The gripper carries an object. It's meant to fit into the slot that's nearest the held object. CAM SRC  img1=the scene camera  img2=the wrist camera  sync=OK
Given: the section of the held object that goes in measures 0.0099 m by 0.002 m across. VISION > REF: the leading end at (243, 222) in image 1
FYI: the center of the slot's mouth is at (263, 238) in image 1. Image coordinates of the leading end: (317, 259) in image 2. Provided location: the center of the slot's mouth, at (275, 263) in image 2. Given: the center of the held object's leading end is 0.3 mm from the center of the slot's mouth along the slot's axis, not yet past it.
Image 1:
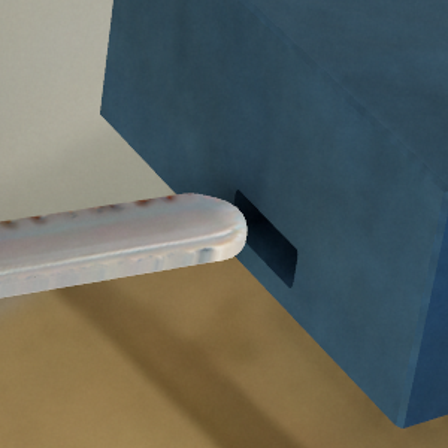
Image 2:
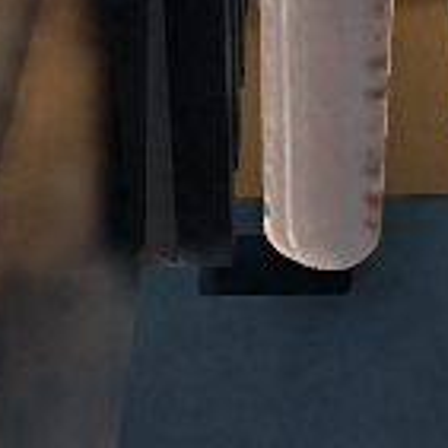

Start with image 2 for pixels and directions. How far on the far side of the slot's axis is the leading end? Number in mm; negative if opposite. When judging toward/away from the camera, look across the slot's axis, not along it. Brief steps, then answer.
Image 2: leading end at (317, 259), slot at (275, 263)
Image 1: leading end at (243, 222), slot at (263, 238)
Let g be the gap along the axis, d the offset away from image 2's camera, and s the offset to the right in image 2
s ≈ 3.6 mm
In image 2 it looks -0.5 mm out along the axis: 0.55 g + 0.83 d - 0.02 s = -0.5
In image 1 it looks 1.7 mm out along the axis: 0.87 g + 0.22 d + 0.44 s = 1.7
Solving: g = 0.3 mm, d = -0.7 mm
So: -0.7
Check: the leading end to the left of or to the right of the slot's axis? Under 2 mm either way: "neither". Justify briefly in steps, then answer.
Leading end at (317, 259), slot at (275, 263)
Gap along the axis ≈ 0.3 mm
Pushed straight in, it lands at (318, 262)
Its miss has a component of 42.1 px to the right
Scale that way ≈ 11.63 px/mm
Offset = 42.1 / 11.63 = 3.6 mm
So: Right
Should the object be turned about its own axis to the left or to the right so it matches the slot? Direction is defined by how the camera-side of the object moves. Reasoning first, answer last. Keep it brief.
Across its leading end, its midline runs from (279, 251) to (356, 267)
Matched to the slot, that would run from (278, 256) to (356, 262)
So it's rolled about 8° to the left
So: Right
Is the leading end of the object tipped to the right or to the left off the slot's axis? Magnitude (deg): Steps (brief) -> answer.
Leading end at (317, 259)
20 mm back along its center line: (320, 99)
If it were straight, that would be at (288, 101)
The difference has a component of 31.9 px to the right
At about 12.68 px/mm, that's 31.9 / 12.68 = 2.5 mm
Its back end leans asin(2.5 / 20) = 7° that way, so its leading end points to the left
So: Left, 7 degrees
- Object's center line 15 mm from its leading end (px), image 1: (119, 242)
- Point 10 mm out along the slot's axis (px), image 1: (186, 257)
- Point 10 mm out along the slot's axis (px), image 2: (259, 189)
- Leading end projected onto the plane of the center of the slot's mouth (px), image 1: (246, 221)
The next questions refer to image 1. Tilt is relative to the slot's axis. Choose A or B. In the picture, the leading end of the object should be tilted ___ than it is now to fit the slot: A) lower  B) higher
B
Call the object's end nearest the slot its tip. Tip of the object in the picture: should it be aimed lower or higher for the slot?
higher
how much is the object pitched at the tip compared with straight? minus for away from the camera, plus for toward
+6°
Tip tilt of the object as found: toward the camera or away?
As found, the tip is tilted 6° toward the camera.
